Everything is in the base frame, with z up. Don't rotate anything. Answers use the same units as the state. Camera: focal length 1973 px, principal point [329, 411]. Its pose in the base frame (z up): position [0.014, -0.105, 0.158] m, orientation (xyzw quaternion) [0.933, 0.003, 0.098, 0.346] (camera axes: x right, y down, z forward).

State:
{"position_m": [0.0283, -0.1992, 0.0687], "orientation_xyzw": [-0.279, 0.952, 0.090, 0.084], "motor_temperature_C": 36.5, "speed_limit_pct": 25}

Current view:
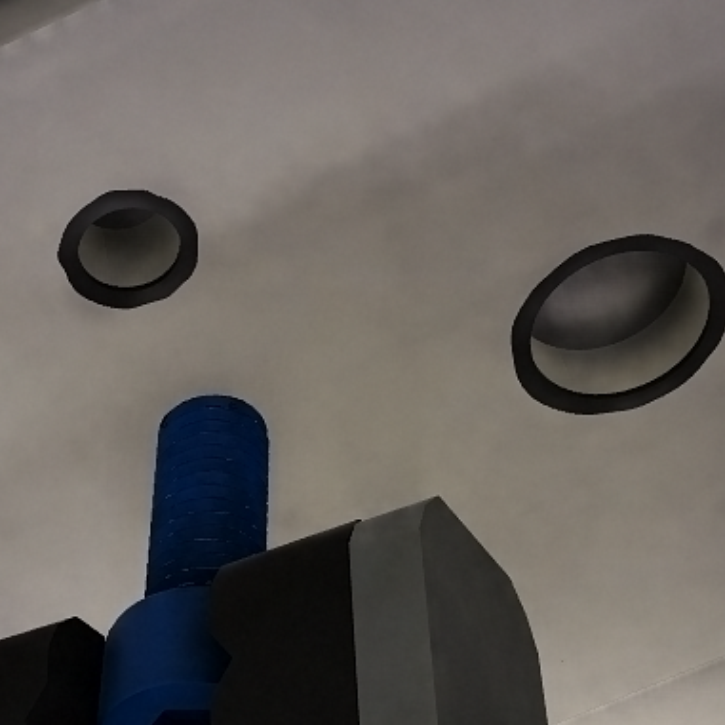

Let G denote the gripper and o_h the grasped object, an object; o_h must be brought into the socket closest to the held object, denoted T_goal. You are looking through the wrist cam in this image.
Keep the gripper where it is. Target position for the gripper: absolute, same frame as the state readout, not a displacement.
[0.0283, -0.1992, 0.0687]
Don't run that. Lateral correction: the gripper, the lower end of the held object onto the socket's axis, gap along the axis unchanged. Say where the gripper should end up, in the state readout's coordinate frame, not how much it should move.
[0.0260, -0.2077, 0.0687]
